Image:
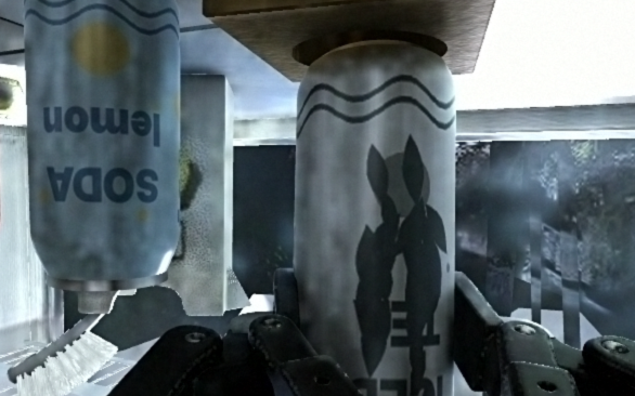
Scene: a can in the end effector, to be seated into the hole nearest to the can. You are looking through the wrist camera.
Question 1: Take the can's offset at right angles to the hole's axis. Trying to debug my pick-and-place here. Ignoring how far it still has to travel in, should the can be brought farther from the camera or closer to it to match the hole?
Farther
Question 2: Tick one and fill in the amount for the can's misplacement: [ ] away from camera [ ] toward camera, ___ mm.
Toward camera, 3.6 mm
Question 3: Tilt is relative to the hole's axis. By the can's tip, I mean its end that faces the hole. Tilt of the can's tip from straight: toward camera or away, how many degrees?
Away, 8.2°
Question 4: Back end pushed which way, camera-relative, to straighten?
Away from the camera.
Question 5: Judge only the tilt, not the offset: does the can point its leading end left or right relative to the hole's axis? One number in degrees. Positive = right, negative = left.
-1.2
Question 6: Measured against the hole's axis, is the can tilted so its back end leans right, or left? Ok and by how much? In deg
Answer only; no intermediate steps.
Right, 1.2 deg
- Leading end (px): [374, 64]
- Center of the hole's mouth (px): [367, 54]
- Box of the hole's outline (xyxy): [290, 29, 447, 71]
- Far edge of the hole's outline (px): [366, 72]
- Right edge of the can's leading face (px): [438, 61]
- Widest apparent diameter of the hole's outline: 157 px
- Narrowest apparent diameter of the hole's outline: 42 px
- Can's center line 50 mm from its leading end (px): [372, 214]
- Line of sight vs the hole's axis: 75.4 deg
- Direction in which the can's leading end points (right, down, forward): [0.02, -1.00, 0.04]
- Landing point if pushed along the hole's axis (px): [375, 51]
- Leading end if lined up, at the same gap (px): [366, 67]
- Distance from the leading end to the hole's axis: 4.4 mm
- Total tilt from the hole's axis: 8.3 deg
